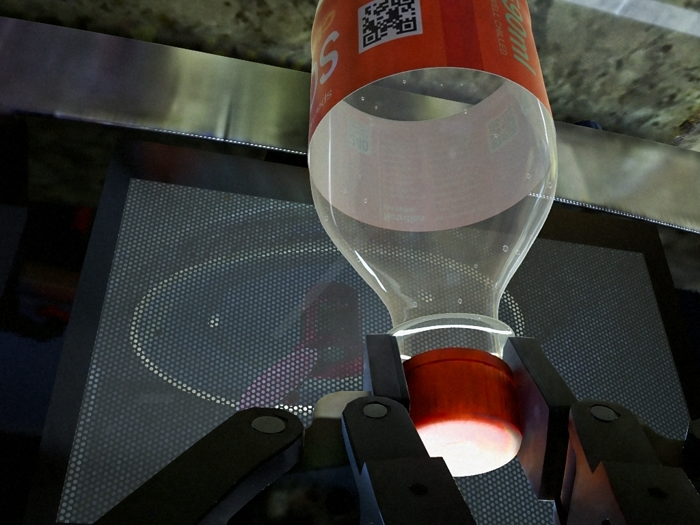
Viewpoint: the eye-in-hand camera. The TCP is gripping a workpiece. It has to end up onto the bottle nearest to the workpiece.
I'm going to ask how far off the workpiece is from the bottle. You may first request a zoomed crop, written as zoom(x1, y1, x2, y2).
zoom(350, 265, 610, 525)
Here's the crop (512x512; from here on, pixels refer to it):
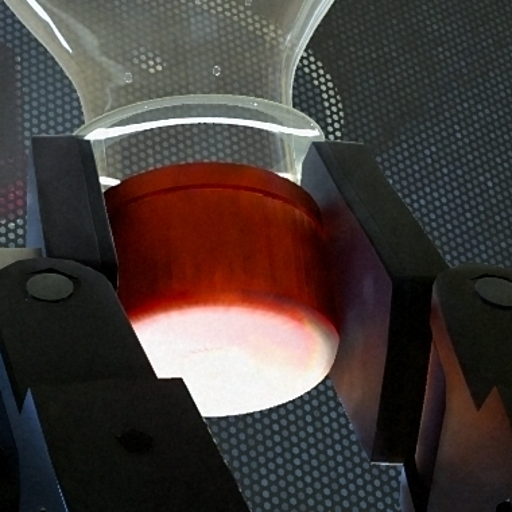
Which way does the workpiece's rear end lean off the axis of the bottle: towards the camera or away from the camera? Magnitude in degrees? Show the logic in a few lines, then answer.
If it were straight, the workpiece would be seen about 69° from end-on
It's seen about 57° from end-on
Its rear end leans 69 - 57 = 12° towards the camera, so its leading end points away from the camera
So: 12° towards
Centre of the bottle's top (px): [192, 167]
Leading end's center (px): [198, 234]
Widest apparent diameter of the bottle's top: 268 px
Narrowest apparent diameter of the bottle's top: 110 px
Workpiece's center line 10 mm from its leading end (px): [206, 308]
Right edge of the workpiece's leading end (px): [323, 225]
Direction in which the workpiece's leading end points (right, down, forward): [0.02, -0.73, 0.68]
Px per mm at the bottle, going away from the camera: 3.3
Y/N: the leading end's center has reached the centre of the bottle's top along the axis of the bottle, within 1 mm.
No
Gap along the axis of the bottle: 8.9 mm
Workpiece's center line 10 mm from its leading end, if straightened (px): [206, 315]
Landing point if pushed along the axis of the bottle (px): [192, 166]
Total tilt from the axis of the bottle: 11°
